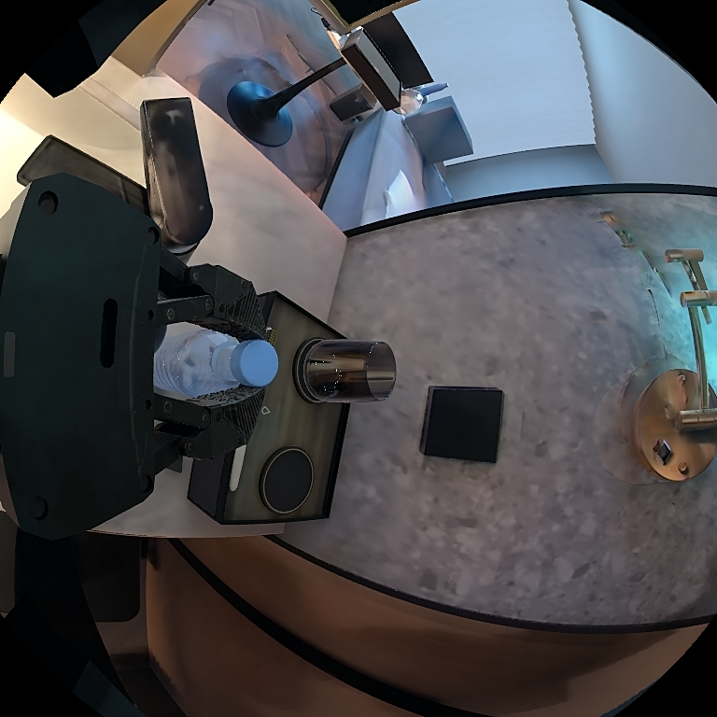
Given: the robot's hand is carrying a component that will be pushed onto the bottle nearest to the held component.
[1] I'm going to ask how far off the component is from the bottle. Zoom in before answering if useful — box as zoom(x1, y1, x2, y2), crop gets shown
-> zoom(180, 310, 280, 410)
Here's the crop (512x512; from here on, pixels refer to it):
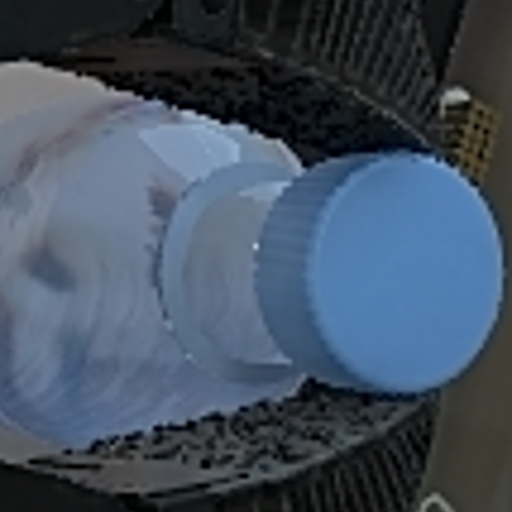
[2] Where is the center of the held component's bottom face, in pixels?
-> (354, 272)
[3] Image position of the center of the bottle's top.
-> (294, 272)
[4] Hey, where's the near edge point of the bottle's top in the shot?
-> (216, 273)
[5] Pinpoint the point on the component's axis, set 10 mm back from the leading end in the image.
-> (395, 272)
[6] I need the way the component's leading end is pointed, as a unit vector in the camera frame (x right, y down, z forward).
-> [-0.79, 0.00, 0.62]
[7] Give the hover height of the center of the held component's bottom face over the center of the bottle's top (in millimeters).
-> 15.2
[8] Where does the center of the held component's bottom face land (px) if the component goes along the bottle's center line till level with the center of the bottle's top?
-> (293, 273)
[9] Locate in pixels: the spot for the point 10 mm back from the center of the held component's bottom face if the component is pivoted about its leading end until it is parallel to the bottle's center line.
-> (398, 271)
